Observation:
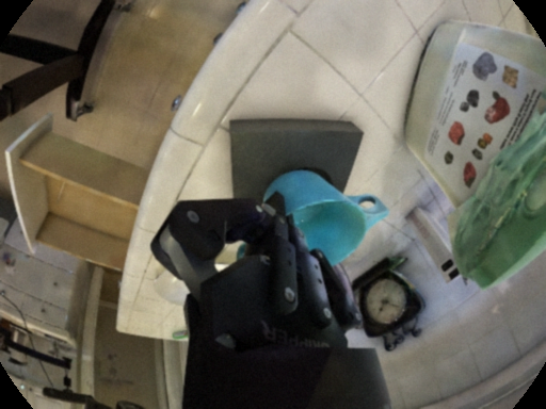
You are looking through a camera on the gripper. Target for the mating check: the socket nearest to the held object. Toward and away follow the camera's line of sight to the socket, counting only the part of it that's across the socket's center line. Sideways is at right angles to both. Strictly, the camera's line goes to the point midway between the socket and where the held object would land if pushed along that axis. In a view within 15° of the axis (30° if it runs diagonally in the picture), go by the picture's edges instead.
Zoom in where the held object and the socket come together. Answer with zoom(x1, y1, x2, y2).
zoom(200, 150, 350, 300)
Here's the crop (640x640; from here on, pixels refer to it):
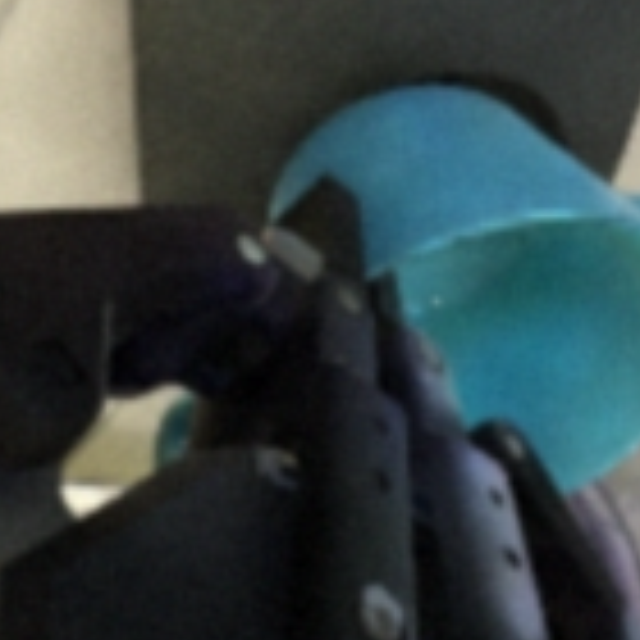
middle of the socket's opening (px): (435, 191)
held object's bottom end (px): (407, 198)
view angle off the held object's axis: 42.9°
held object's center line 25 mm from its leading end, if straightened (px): (438, 271)
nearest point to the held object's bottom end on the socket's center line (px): (452, 228)
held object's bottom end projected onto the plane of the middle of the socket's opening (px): (390, 160)
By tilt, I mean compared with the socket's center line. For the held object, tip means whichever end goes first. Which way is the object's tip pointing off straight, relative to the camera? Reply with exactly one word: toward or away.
away
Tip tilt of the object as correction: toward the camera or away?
As correction, the tip should be tilted 3.5° toward the camera.
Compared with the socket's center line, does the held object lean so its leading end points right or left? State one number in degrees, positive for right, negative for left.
0.2
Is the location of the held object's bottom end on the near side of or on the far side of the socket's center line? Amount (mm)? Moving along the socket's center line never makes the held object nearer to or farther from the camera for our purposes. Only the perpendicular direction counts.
near side, 17.3 mm
